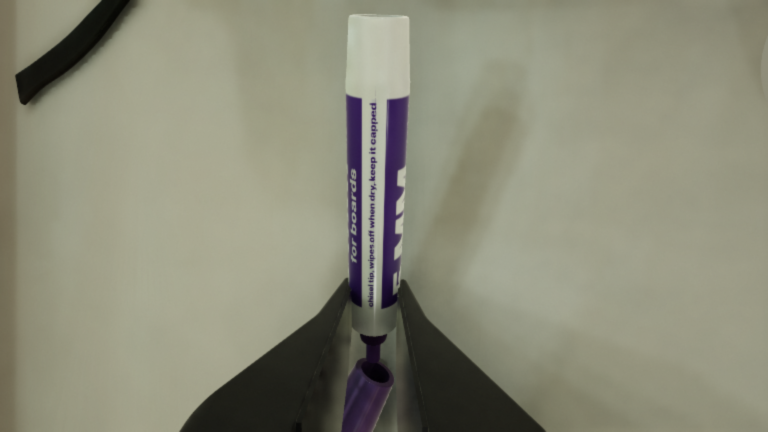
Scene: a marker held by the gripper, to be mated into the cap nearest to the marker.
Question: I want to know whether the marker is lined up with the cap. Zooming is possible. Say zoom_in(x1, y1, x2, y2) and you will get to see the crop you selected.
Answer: zoom_in(280, 280, 420, 420)
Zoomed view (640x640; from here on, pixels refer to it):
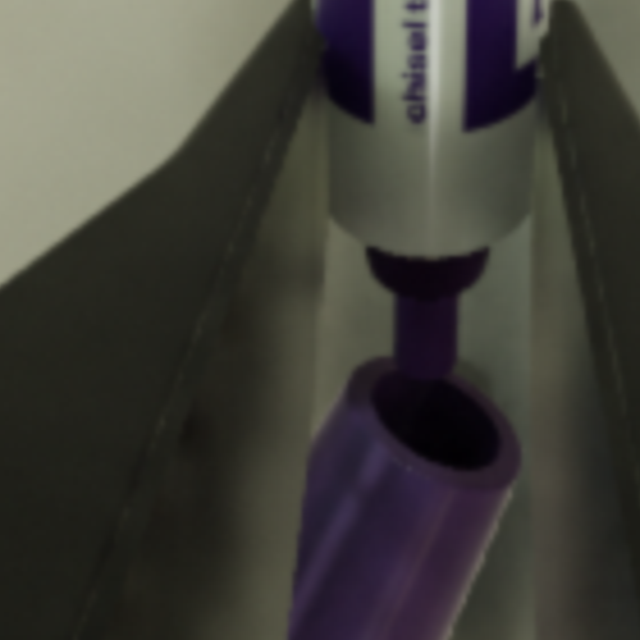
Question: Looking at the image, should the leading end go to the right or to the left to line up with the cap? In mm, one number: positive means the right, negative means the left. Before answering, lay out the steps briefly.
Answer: Leading end at (425, 375), cap at (436, 418)
Gap along the axis ≈ 3.5 mm
Pushed straight in, it lands at (406, 411)
Its miss has a component of 29.5 px to the left
Scale that way ≈ 12.87 px/mm
Offset = 29.5 / 12.87 = 2.3 mm
Answer: 2.3
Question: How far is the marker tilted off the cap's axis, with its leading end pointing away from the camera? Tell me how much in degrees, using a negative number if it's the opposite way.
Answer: 18
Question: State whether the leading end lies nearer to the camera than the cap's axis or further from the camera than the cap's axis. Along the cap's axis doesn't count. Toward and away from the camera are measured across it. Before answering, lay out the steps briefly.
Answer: Leading end at (425, 375), cap at (436, 418)
Gap along the axis ≈ 3.5 mm
Pushed straight in, it lands at (406, 411)
Its miss has a component of 8.1 px nearer to the camera
Scale that way ≈ 7.06 px/mm
Offset = 8.1 / 7.06 = 1.1 mm
Answer: Nearer
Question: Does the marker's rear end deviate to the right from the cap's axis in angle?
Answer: No
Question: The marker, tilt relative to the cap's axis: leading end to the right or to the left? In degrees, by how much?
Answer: 19° right
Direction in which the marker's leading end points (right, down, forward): [-0.02, 0.89, 0.45]
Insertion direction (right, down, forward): [-0.41, 0.88, 0.24]
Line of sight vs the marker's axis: 44°
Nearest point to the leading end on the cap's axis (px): (454, 382)
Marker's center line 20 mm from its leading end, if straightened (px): (533, 163)
